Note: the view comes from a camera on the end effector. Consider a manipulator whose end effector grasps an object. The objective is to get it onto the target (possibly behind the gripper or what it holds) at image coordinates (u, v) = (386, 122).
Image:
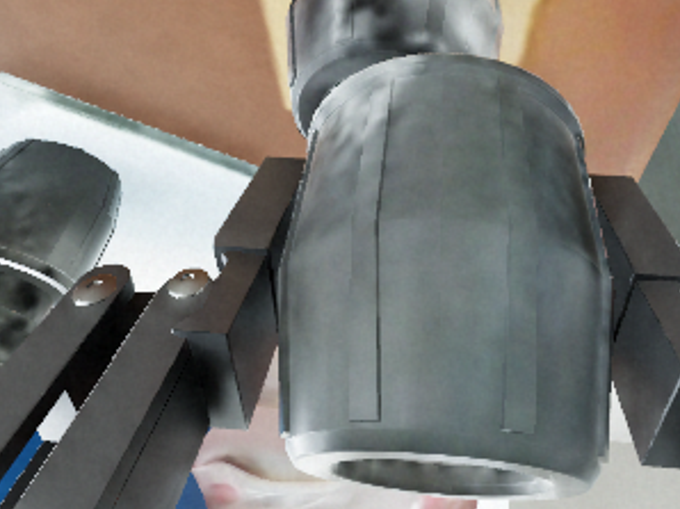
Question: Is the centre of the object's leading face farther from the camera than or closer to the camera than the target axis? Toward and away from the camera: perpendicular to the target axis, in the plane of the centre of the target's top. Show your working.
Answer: Leading end at [442, 156], target at [386, 122]
Gap along the axis ≈ 4.7 mm
Pushed straight on, it lands at [442, 135]
Its miss has a component of 10.2 px farther from the camera
Scale that way ≈ 3.71 px/mm
Offset = 10.2 / 3.71 = 2.7 mm
So: farther
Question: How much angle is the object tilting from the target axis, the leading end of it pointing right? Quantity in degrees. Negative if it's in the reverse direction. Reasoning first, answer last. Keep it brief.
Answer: Leading end at [442, 156]
30 mm back along its center line: [440, 331]
If it were straight, that would be at [442, 332]
The difference has a component of 2.7 px left
At about 7.54 px/mm, that's 2.7 / 7.54 = 0.4 mm
Its tail end leans asin(0.4 / 30) = 1° that way, so its leading end points right
So: +1
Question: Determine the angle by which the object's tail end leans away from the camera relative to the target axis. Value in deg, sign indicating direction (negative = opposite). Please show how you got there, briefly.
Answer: If it were straight, the object would be seen about 51° from end-on
It's seen about 51° from end-on
Its tail end leans 51 - 51 = 0°
So: 0
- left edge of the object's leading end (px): [310, 147]
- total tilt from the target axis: 1 degree
